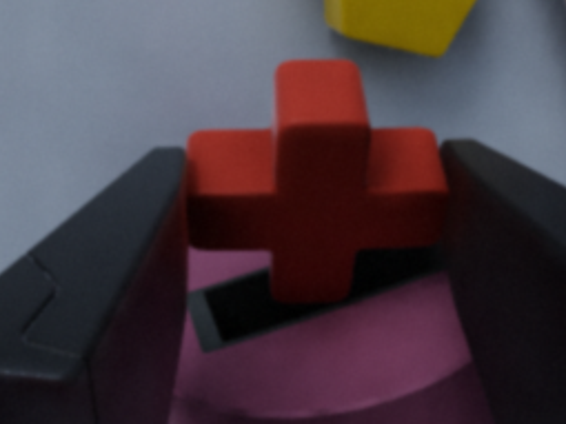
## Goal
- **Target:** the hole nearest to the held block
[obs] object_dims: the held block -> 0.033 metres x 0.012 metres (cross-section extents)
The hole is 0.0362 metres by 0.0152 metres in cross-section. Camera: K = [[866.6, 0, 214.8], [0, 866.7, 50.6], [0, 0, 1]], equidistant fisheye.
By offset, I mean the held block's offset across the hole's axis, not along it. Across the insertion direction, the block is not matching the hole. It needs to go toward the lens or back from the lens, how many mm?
Back from the lens, 3.4 mm.
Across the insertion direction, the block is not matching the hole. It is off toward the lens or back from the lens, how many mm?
Toward the lens, 3.4 mm.
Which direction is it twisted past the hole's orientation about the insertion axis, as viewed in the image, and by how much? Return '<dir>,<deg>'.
clockwise,15
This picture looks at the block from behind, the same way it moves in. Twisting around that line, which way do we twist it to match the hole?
Counterclockwise.
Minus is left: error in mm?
-3.0 mm
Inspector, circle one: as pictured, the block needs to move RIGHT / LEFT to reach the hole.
Right
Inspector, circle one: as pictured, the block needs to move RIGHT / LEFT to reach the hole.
Right
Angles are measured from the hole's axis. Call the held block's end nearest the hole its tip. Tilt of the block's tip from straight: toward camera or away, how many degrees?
Away, 21°
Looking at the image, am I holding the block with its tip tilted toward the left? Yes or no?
Yes
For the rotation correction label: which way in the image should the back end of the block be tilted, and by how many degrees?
Left, 12°
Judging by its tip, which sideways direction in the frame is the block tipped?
Left
